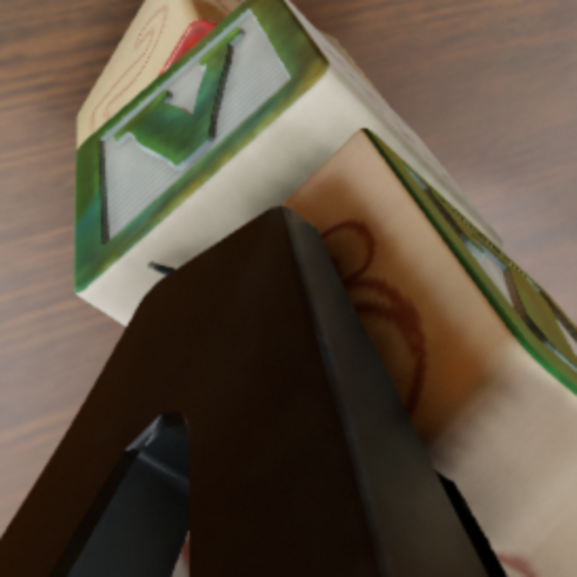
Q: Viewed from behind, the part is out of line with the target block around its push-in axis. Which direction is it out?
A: Counterclockwise
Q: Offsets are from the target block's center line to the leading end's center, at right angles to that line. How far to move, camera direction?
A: 2.5 mm toward the camera.
